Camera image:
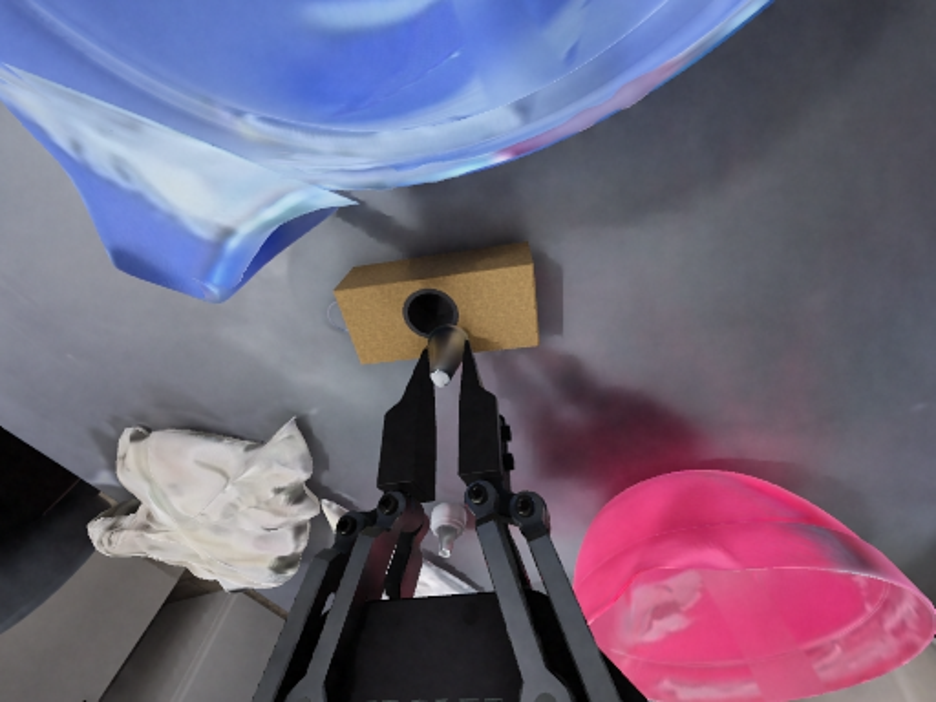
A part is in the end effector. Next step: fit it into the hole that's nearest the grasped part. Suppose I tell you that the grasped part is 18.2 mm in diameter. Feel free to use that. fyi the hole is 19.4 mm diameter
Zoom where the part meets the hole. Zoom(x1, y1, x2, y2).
zoom(370, 240, 560, 430)
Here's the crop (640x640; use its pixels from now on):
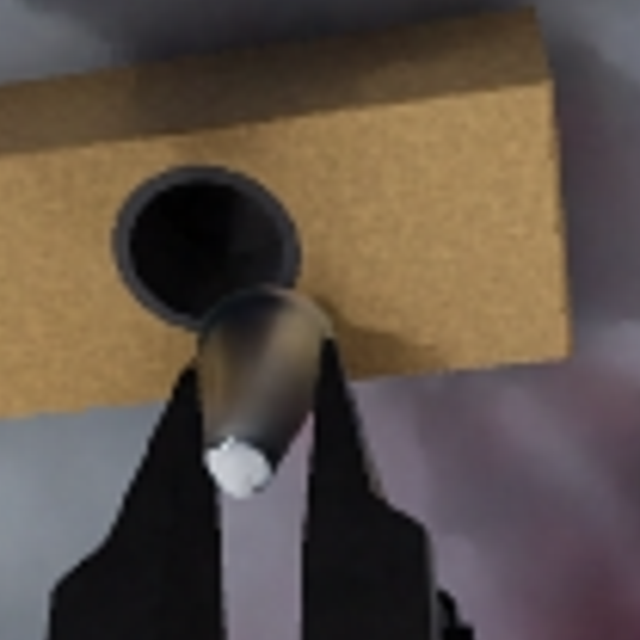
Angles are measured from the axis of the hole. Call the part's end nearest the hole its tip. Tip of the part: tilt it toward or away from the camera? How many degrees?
Toward, 4.7°
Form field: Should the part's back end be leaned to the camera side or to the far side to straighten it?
The back end should be leaned 4.7° to the far side.
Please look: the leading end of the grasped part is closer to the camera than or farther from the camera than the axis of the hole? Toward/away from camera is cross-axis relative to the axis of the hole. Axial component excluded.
Farther
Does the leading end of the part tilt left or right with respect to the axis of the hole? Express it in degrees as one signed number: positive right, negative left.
+1.7
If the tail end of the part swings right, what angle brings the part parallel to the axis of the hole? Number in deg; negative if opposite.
+1.7
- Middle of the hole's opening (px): [206, 252]
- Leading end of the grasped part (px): [268, 349]
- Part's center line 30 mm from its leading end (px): [237, 474]
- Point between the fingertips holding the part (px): [261, 353]
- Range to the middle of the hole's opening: 16.1 cm
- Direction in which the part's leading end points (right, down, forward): [0.07, -0.47, 0.88]
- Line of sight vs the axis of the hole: 28.9°
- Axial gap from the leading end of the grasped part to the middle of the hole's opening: 2 mm
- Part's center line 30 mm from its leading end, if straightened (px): [240, 494]
